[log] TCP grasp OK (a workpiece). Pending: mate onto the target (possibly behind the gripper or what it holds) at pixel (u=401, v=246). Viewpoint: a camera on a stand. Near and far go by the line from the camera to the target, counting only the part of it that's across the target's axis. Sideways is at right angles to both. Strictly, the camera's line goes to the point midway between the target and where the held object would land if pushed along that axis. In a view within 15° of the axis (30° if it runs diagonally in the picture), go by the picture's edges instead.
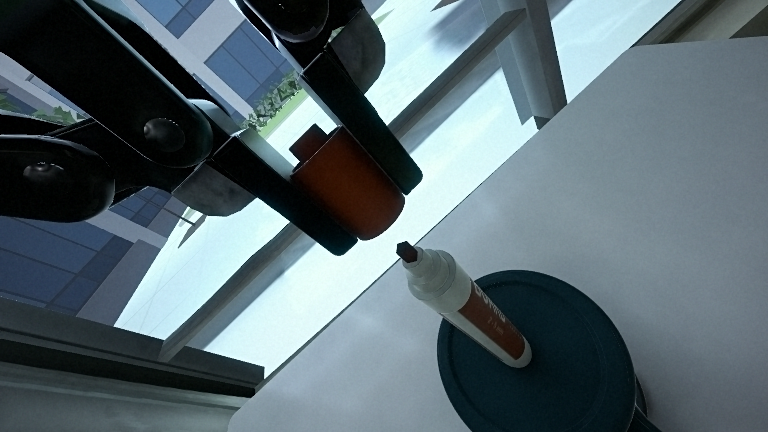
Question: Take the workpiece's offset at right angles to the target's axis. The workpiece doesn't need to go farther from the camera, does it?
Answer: No, it doesn't.
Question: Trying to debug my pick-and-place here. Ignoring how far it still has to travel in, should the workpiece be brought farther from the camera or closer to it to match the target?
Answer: Closer
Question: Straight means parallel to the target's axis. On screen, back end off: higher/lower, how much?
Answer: Higher, 1.8°
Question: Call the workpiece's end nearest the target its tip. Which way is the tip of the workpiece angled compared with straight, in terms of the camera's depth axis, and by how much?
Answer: Toward the camera, 10.6°
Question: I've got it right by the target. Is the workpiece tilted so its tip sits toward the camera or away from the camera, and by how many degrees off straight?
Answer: Tip toward the camera, 10.6°
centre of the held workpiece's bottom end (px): (380, 216)
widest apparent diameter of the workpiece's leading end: 63 px
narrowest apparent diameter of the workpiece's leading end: 26 px
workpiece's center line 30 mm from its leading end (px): (302, 136)
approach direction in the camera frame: [0.59, 0.57, 0.58]
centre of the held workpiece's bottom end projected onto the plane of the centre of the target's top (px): (394, 229)
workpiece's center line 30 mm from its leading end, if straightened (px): (301, 140)
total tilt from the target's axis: 10.7 degrees
